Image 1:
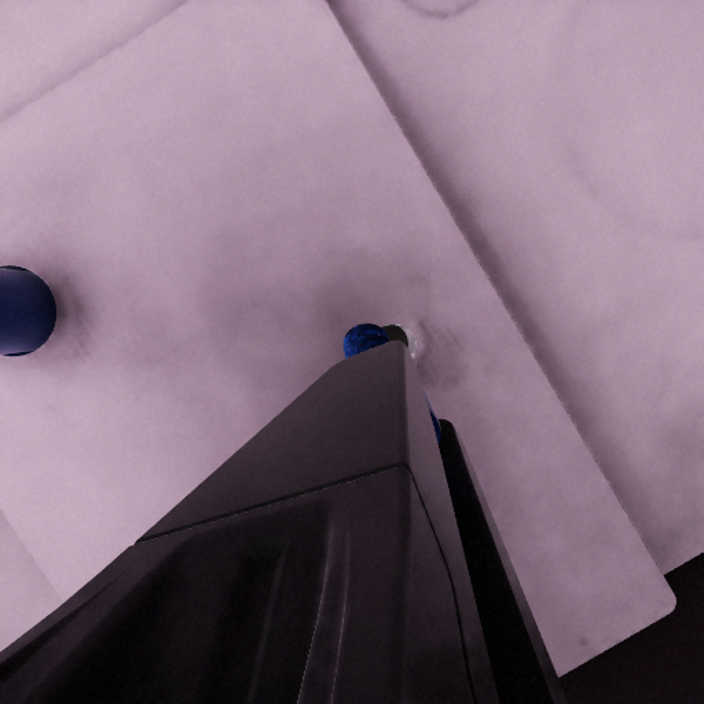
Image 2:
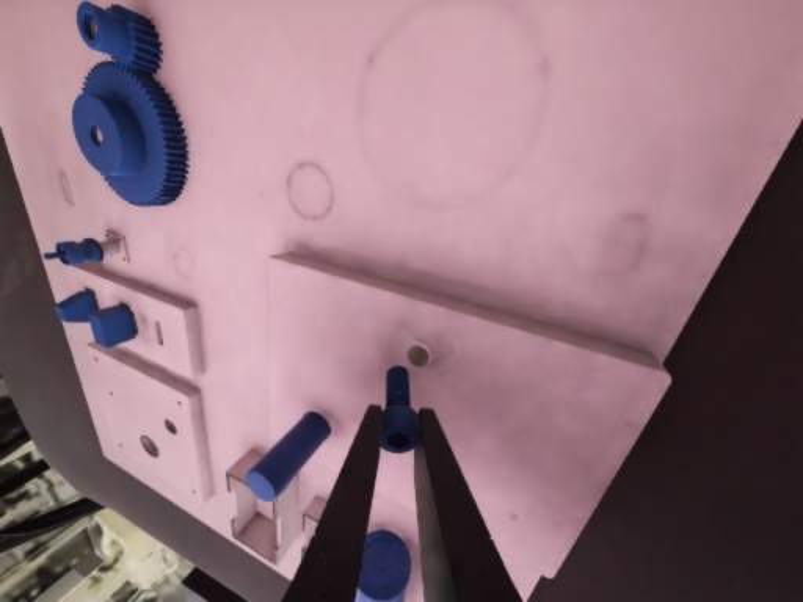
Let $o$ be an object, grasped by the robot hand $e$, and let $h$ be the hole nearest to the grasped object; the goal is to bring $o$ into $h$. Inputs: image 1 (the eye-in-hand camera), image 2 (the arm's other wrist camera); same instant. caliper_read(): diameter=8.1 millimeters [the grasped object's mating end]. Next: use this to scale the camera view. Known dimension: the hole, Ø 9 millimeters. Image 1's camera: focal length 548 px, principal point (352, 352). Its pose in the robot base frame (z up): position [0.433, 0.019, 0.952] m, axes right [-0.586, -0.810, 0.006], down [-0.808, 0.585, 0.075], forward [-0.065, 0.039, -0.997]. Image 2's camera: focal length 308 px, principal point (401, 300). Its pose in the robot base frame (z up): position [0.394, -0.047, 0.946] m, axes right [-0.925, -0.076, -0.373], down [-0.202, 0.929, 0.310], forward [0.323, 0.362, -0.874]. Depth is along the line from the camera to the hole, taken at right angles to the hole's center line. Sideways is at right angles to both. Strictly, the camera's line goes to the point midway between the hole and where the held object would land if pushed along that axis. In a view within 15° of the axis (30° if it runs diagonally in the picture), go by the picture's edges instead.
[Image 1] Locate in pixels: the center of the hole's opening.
(392, 348)

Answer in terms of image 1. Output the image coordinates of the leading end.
(365, 342)

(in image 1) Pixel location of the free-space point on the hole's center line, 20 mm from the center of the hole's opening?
(402, 356)

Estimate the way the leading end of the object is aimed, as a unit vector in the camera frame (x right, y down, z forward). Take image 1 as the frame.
[-0.12, -0.48, 0.87]

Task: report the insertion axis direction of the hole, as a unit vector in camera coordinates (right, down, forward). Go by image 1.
[-0.01, -0.08, 1.00]

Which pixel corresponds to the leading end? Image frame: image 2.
(397, 373)

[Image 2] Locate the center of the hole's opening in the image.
(418, 356)

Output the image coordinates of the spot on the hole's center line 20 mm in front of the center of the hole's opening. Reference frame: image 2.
(398, 384)

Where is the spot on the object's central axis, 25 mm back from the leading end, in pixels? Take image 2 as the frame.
(398, 431)

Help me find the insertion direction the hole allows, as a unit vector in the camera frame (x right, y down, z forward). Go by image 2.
[0.37, -0.31, 0.87]

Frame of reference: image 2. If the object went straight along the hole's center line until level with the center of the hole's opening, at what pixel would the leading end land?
(406, 361)

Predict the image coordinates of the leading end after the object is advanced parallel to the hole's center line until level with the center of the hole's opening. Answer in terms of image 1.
(364, 339)

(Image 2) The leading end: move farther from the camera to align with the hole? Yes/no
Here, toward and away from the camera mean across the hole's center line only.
no

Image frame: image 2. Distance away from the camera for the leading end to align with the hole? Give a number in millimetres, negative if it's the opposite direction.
-5.1

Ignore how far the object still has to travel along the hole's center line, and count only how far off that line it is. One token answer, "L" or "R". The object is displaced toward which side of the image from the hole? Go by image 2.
L

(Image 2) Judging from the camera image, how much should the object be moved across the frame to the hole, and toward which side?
2.6 mm toward the right

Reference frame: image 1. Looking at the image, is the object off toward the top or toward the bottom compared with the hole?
It's off toward the top of the image.
